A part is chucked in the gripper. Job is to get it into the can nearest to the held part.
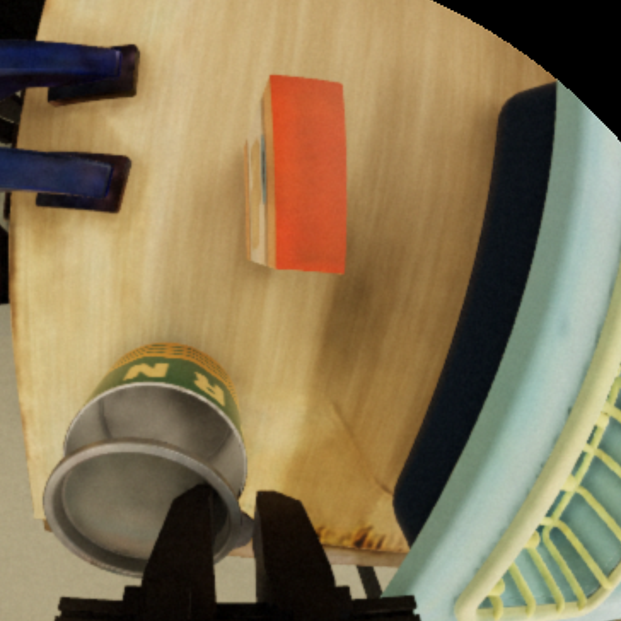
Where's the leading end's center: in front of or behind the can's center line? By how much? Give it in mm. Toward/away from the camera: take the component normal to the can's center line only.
10.5 mm behind
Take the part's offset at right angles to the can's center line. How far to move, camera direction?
10.5 mm toward the camera.
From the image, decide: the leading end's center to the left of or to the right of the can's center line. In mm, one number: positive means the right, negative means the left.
-0.6
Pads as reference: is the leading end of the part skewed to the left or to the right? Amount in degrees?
1° left
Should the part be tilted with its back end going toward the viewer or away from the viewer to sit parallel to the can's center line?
Toward
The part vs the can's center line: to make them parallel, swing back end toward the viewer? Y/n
Yes
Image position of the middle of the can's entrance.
[152, 471]
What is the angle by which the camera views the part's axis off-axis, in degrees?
47
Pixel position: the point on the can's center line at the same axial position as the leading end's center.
[150, 481]
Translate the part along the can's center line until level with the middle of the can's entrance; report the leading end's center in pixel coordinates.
[145, 494]
